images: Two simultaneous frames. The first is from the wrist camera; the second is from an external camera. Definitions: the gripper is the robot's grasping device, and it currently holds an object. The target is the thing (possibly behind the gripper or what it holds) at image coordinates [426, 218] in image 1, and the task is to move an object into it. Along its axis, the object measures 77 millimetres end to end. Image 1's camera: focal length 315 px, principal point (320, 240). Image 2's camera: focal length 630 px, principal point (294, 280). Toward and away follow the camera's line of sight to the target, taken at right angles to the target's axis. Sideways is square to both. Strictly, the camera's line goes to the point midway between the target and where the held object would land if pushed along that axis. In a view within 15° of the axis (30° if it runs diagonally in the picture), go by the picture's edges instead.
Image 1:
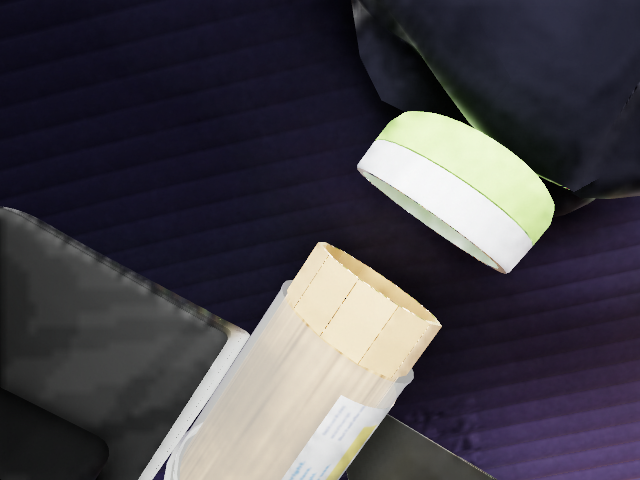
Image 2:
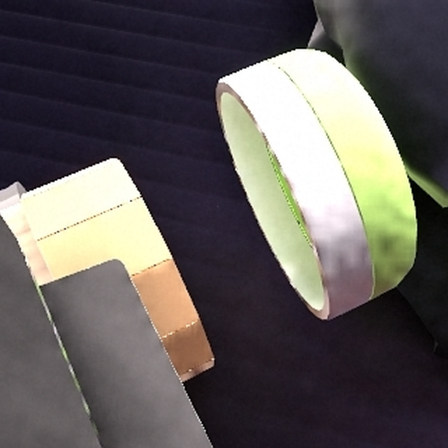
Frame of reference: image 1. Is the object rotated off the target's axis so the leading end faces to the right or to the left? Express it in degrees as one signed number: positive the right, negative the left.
-4
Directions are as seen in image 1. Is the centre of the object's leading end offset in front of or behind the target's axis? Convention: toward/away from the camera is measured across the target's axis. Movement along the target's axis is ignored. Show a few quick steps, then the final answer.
Image 1: leading end at (377, 280), target at (426, 218)
Image 2: leading end at (164, 263), target at (270, 205)
Let g be the gap along the axis, d the offset away from image 1's camera, and s the offset to the right in image 1
s ≈ 0.2 mm
In image 1 it looks 21.0 mm out along the axis: 1.0 g + 0.07 d = 21.0
In image 2 it looks 1.8 mm across the axis (down is positive): 0.79 d + 0.62 s = 1.8
Solving: g = 20.9 mm, d = 2.1 mm
Final answer: behind
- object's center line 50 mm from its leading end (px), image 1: (282, 419)
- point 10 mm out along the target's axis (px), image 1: (401, 249)
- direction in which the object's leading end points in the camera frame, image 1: [0.54, -0.83, -0.11]
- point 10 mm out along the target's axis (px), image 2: (218, 228)
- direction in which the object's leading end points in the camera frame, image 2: [0.87, -0.42, 0.24]
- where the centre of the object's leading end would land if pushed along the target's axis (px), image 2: (273, 214)
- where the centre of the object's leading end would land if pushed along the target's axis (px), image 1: (426, 219)
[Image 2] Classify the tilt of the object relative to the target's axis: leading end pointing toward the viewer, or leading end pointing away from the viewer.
away
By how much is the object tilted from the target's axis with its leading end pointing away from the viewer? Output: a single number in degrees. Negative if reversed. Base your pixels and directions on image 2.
5
